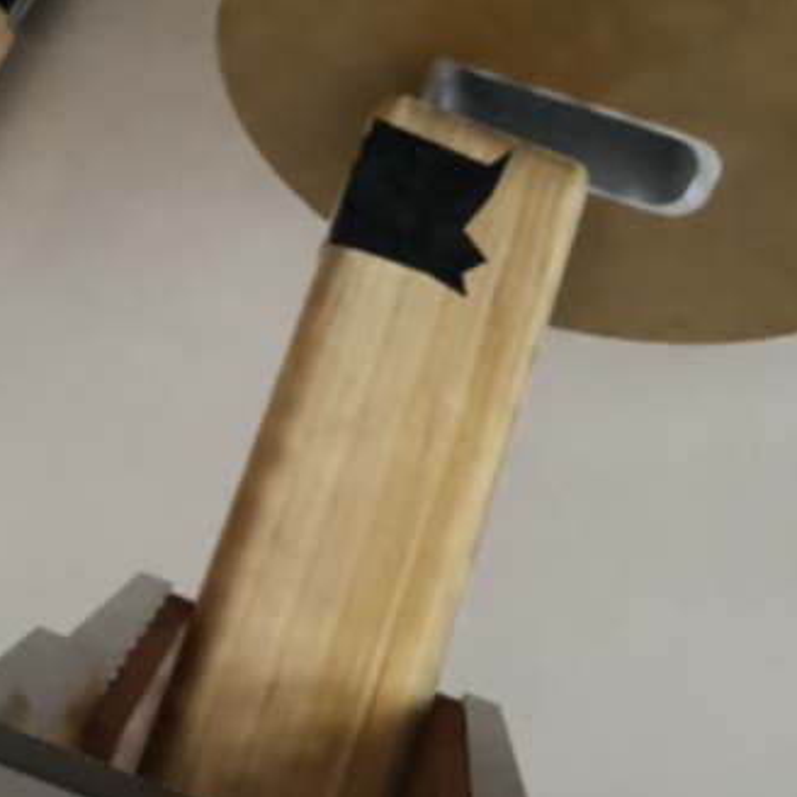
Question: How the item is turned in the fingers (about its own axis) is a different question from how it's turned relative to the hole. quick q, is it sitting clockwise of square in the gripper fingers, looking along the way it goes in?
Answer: yes
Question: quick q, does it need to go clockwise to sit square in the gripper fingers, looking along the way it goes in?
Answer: no
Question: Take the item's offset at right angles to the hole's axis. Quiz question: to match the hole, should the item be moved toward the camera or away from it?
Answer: Toward it
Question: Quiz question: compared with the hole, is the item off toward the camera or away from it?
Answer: Away from it
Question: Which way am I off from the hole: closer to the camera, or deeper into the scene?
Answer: Deeper into the scene.
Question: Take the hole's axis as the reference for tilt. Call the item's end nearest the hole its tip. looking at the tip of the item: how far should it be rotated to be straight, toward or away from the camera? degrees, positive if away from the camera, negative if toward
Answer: +6°
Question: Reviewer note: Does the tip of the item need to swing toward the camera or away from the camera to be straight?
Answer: The tip needs to swing 6° away from the camera.
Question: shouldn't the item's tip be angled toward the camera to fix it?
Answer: no
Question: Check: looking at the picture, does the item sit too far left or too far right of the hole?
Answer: Too far left
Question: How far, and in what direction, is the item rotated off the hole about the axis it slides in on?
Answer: 7 degrees clockwise
